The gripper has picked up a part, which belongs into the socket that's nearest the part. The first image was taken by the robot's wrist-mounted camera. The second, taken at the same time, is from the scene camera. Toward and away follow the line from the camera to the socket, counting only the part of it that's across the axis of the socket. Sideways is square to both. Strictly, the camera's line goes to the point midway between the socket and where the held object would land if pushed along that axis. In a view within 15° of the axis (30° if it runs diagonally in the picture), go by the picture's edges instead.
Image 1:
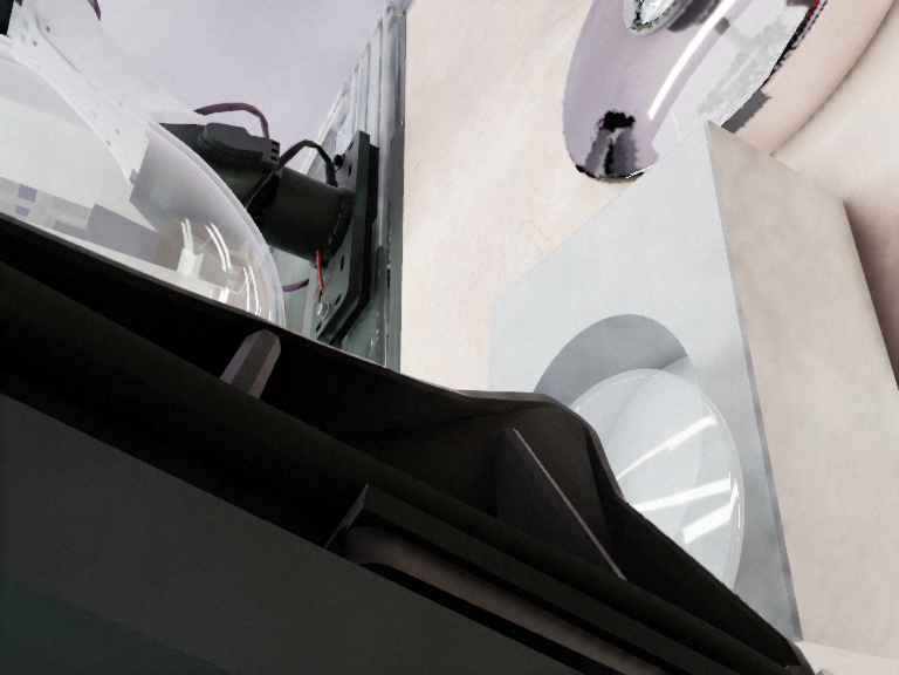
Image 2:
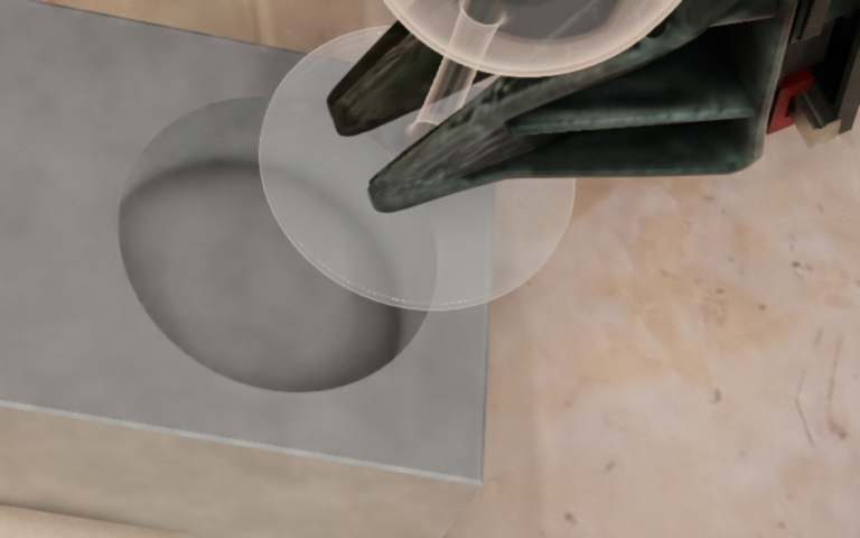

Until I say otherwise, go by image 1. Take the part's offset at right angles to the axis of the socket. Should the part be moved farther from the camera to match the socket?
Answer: Yes

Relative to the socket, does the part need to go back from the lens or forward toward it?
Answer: Back from the lens, 26 mm.

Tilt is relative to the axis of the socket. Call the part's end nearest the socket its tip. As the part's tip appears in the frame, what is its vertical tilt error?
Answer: Tip tilted down

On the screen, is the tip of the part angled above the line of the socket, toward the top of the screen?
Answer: No

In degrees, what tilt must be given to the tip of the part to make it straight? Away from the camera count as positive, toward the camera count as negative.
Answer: +2°
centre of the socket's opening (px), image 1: (590, 452)
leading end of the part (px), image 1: (605, 535)
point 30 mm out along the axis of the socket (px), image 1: (483, 419)
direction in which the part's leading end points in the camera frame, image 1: [0.85, 0.38, 0.36]
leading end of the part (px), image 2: (416, 168)
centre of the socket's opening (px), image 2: (279, 241)
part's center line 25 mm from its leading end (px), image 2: (441, 109)
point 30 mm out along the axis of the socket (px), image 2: (316, 176)
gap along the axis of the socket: 12 mm
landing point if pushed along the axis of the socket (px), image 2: (401, 193)
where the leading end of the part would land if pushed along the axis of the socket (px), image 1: (650, 546)

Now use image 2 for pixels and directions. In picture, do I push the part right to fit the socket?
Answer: No
